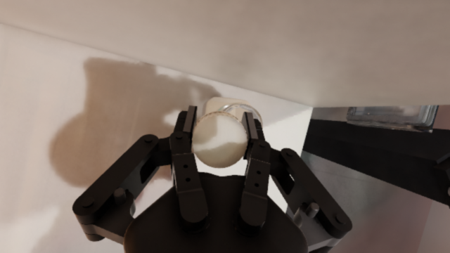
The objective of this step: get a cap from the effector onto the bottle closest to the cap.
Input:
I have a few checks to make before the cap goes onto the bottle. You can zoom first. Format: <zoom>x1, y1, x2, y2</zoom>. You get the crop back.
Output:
<zoom>160, 70, 290, 200</zoom>
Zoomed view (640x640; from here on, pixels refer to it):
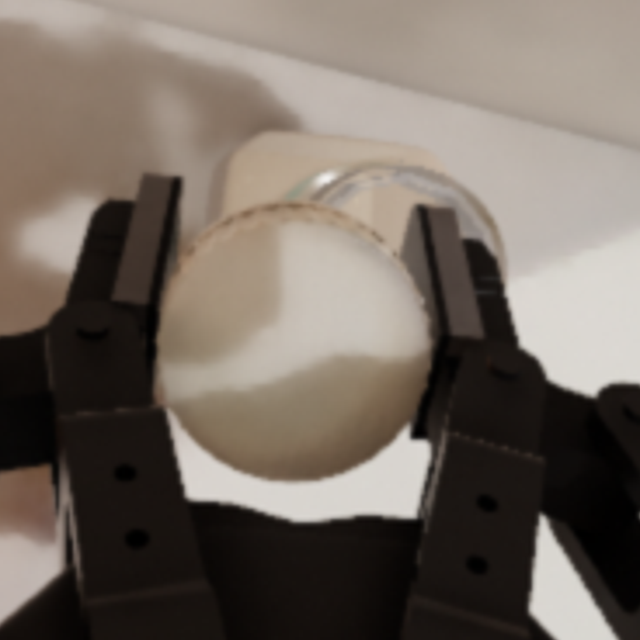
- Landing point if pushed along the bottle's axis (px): (281, 316)
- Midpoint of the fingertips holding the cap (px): (292, 251)
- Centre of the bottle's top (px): (400, 274)

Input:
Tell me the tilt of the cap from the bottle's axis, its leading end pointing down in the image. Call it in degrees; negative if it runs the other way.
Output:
-6

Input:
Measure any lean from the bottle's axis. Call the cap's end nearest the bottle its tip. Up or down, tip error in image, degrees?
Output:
Up 6°
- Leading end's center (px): (289, 325)

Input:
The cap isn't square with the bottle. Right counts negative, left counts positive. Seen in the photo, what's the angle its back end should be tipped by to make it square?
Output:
-3°

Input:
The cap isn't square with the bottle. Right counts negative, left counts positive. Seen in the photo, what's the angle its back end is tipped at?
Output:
3°

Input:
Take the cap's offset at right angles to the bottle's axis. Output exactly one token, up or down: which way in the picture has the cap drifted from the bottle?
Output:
down

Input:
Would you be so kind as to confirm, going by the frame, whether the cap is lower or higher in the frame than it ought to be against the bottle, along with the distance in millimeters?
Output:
Lower, 7.1 mm
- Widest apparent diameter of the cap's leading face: 255 px
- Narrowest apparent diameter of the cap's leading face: 245 px
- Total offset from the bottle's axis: 22.2 mm
